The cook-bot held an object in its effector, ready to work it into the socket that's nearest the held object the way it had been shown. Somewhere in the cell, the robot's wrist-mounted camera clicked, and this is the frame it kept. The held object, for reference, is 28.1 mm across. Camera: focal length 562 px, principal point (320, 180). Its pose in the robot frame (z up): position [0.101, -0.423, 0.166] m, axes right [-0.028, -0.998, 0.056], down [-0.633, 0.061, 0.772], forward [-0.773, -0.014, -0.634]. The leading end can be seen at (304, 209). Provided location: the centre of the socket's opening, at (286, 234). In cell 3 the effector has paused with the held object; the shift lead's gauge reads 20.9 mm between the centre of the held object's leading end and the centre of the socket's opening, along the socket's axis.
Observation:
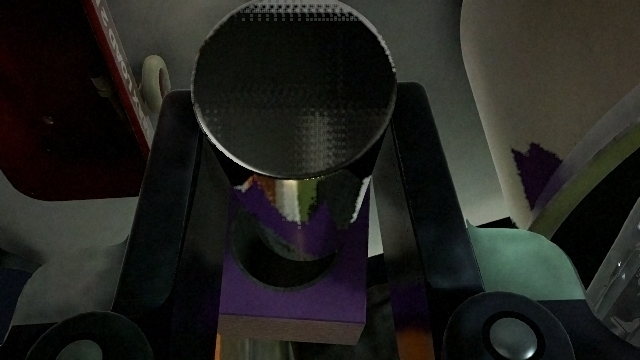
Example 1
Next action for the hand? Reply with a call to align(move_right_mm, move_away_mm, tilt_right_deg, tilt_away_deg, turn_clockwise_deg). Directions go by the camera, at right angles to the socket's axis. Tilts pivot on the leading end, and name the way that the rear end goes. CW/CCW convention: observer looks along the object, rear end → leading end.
align(-6.1, 0.2, 0, 7, 0)
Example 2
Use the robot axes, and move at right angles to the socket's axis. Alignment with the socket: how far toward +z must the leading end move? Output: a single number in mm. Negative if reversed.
0
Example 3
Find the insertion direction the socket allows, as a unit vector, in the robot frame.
[-0.96, 0.00, -0.29]
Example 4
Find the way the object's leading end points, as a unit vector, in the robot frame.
[-0.92, 0.01, -0.40]
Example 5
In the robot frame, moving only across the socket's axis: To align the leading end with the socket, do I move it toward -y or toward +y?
+y
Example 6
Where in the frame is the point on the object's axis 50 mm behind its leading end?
(299, 148)
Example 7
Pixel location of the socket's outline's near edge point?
(294, 286)
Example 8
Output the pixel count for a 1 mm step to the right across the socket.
3.3
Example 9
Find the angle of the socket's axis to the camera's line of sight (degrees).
17 deg
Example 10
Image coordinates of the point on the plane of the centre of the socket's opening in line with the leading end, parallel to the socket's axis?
(306, 232)
